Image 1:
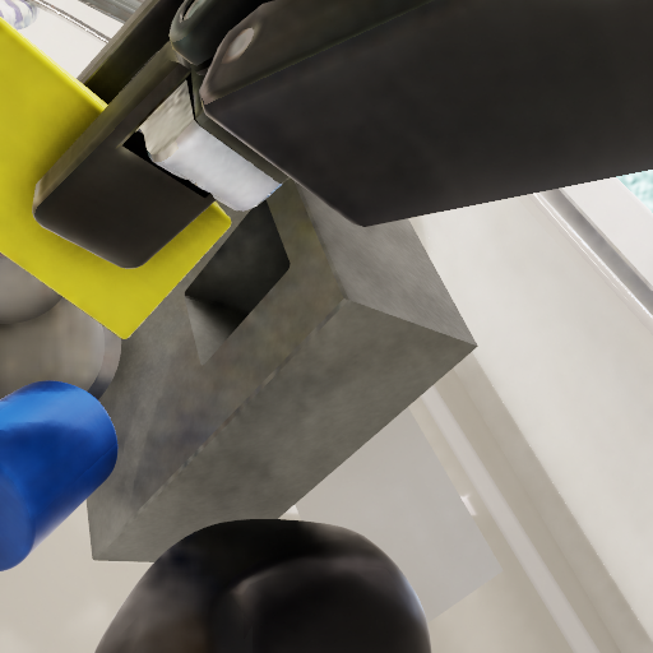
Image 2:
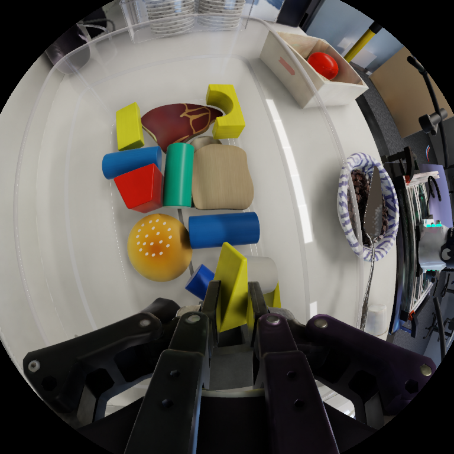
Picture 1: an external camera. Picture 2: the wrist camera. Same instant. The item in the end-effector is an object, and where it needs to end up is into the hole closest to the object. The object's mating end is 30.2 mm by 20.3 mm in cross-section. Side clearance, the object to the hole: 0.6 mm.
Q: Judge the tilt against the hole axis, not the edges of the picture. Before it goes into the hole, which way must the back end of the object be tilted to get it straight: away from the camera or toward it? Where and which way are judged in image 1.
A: The back end must be tilted 9° away from the camera.
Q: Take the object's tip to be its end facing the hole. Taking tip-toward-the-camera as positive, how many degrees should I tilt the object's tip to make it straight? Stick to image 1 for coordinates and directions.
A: 9 degrees
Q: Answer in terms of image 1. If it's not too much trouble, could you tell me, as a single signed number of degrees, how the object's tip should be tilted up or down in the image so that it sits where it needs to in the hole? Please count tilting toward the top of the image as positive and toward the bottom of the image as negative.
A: +13°
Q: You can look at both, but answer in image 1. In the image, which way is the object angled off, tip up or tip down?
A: Tip down
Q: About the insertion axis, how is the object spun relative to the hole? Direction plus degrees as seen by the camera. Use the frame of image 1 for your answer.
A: CCW 16°
